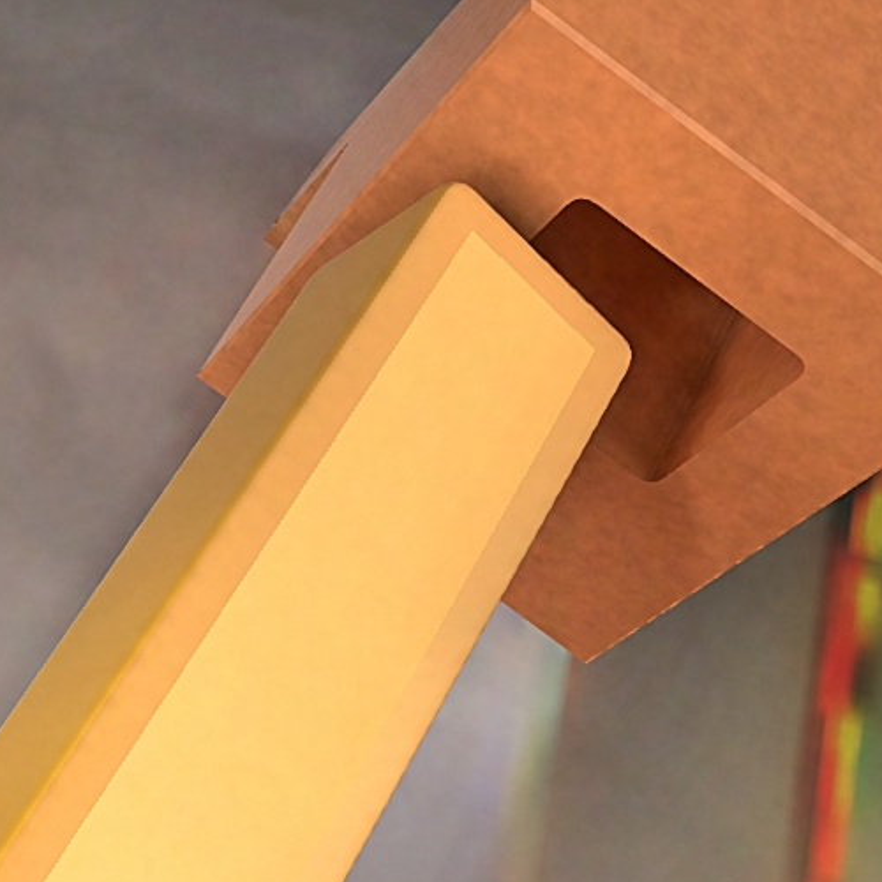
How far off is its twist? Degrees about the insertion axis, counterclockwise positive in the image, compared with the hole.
-9
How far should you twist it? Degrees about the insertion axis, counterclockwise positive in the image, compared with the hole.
+9
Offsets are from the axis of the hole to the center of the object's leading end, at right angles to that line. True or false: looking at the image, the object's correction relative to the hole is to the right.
True
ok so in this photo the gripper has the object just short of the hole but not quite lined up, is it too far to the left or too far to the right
too far to the left
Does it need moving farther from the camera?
Yes.
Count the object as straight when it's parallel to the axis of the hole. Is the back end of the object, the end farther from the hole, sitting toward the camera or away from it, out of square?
Away from it
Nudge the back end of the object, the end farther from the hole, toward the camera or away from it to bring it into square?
Toward the camera
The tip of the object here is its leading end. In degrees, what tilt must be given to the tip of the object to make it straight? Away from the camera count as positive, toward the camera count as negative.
+5°
